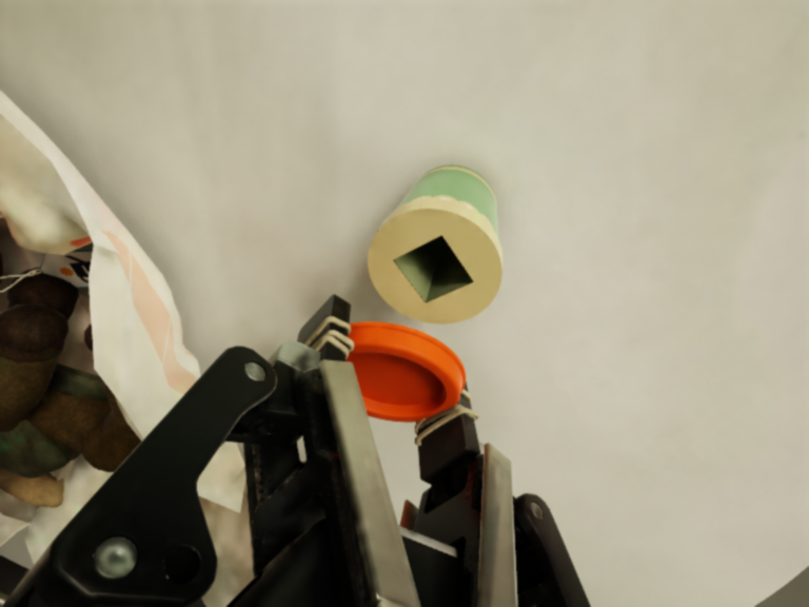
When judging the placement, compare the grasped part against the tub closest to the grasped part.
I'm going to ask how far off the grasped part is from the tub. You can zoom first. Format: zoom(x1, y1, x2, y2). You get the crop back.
zoom(250, 130, 600, 480)
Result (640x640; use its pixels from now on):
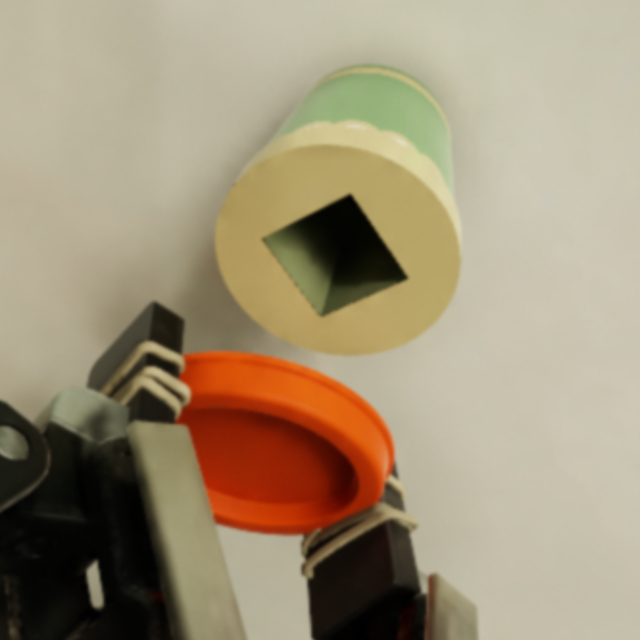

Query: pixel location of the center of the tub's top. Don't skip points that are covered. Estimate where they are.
(334, 258)

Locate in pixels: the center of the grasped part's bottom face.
(256, 437)

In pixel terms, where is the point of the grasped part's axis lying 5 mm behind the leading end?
(251, 460)

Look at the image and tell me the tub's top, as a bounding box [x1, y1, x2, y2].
[215, 145, 459, 354]

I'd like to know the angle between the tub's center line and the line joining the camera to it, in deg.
34°

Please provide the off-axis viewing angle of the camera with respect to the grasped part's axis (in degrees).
58°

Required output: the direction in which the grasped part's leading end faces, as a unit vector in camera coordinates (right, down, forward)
[0.17, -0.76, 0.63]

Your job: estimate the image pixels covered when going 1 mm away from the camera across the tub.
4.4

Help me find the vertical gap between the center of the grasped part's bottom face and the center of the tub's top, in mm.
22.4 mm

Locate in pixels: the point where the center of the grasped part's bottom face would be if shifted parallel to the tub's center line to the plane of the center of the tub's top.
(281, 362)

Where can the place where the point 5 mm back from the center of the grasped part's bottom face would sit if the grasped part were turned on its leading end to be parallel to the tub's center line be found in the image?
(250, 456)

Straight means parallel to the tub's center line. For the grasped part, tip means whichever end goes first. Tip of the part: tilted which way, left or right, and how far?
5° to the left

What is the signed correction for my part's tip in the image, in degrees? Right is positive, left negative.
5°

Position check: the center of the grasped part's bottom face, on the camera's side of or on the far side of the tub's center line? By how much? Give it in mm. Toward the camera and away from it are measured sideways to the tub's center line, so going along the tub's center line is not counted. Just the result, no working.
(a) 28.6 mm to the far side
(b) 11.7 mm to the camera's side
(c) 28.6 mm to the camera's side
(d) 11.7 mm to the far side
a

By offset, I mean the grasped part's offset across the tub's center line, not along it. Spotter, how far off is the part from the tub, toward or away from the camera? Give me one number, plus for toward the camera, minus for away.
-28.6 mm

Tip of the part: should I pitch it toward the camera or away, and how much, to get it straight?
Away, 12°

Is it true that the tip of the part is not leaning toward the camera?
No
